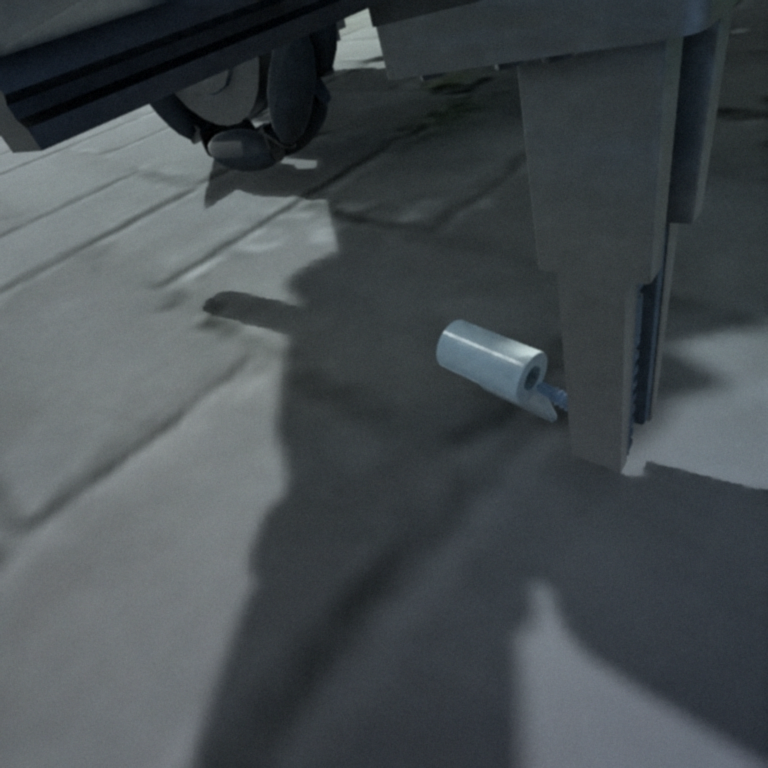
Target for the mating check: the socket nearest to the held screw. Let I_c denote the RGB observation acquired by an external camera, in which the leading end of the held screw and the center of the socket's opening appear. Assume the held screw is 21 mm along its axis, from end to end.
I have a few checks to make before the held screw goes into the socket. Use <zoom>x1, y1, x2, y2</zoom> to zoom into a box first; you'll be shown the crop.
<zoom>500, 330, 600, 430</zoom>
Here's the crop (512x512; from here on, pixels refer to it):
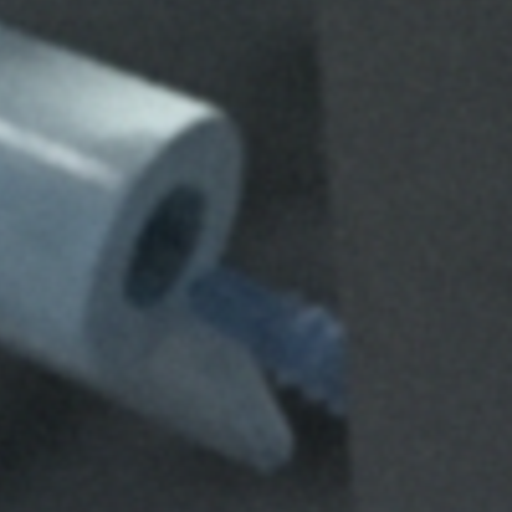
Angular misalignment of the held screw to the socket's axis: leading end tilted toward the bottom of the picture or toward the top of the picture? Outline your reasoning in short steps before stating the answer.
Leading end at (182, 279)
10 mm back along its center line: (349, 371)
If it were straight, that would be at (351, 353)
The difference has a component of 17.1 px toward the bottom of the picture
At about 19.25 px/mm, that's 17.1 / 19.25 = 0.9 mm
Its rear end leans asin(0.9 / 10) = 5° that way, so its leading end points toward the top of the picture
So: Up
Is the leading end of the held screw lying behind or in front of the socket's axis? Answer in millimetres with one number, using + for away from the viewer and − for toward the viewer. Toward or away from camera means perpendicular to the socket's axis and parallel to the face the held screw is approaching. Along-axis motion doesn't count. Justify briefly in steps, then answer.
Leading end at (182, 279), socket at (165, 246)
Gap along the axis ≈ 0.0 mm
Pushed straight in, it lands at (181, 279)
Its miss has a component of 28.8 px away from the viewer
Scale that way ≈ 7.31 px/mm
Offset = 28.8 / 7.31 = 3.9 mm
So: 3.9
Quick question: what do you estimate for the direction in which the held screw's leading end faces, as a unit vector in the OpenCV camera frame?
[-0.73, -0.48, 0.49]
